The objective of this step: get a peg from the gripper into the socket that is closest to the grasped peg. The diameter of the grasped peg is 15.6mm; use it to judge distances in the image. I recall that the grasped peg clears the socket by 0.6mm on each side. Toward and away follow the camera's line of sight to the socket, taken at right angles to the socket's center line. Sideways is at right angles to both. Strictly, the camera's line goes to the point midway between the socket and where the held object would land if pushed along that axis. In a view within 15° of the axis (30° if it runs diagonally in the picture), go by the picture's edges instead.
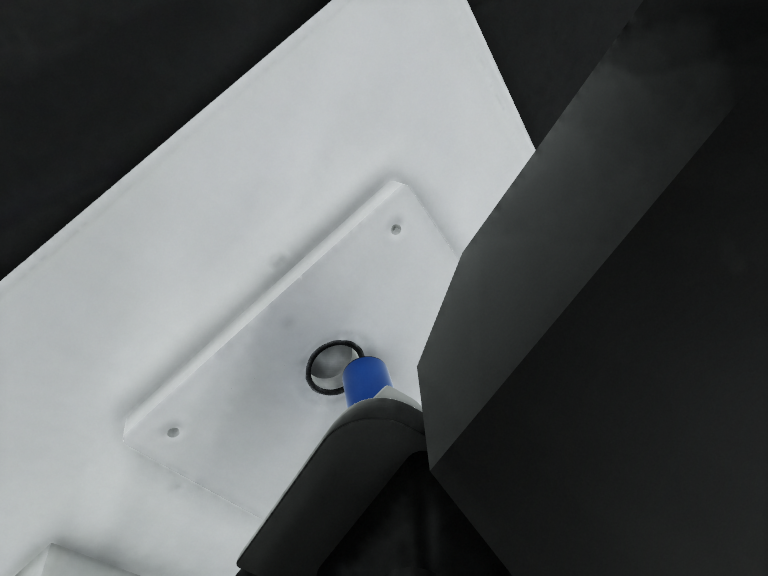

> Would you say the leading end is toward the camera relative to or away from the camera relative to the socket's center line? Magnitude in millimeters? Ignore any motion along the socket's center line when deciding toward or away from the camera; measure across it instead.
7.2 mm away
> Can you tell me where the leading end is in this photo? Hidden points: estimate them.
[365, 374]
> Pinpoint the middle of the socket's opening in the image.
[336, 368]
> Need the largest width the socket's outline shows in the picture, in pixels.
52
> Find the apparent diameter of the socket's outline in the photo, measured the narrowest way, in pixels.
42
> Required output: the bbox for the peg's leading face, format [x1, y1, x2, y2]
[342, 355, 387, 393]
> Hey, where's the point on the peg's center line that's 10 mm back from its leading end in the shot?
[369, 394]
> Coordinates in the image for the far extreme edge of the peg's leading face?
[375, 390]
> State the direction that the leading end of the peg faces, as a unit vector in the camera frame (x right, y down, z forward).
[-0.19, -0.44, 0.88]
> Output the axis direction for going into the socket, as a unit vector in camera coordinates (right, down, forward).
[-0.40, -0.34, 0.85]
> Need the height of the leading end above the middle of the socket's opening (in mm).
2.4
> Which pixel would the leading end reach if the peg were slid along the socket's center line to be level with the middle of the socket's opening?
[362, 371]
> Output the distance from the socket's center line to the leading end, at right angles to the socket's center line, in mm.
9.9
